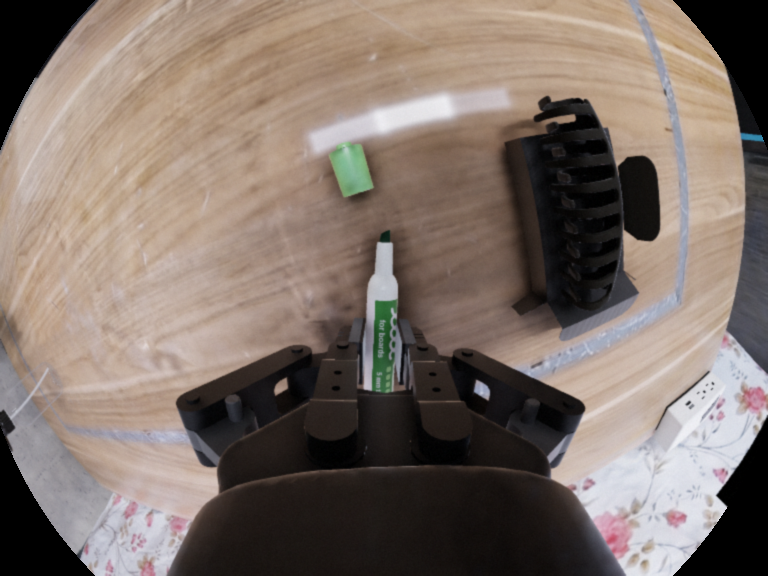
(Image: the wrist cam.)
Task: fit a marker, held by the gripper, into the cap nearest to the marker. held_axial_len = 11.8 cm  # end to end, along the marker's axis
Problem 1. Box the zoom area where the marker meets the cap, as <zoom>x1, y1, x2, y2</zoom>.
<zoom>320, 180, 450, 310</zoom>
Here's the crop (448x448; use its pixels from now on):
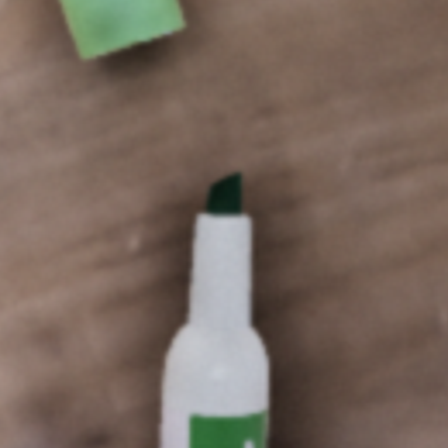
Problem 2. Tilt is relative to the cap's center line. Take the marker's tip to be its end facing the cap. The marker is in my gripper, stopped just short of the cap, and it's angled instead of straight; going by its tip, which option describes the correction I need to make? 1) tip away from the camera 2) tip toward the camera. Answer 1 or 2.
2
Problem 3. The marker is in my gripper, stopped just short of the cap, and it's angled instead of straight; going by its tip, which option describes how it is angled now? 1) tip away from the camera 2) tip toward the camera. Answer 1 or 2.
1
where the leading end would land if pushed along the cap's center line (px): (186, 27)
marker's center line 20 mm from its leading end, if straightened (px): (268, 296)
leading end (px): (231, 171)
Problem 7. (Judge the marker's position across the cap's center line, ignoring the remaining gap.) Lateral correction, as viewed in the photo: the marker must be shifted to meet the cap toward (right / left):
Left
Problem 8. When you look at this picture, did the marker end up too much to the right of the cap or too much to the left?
right
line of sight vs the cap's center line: 89 degrees
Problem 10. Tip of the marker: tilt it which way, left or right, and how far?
20° to the left
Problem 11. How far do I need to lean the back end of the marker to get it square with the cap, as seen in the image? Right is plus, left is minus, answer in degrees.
20°
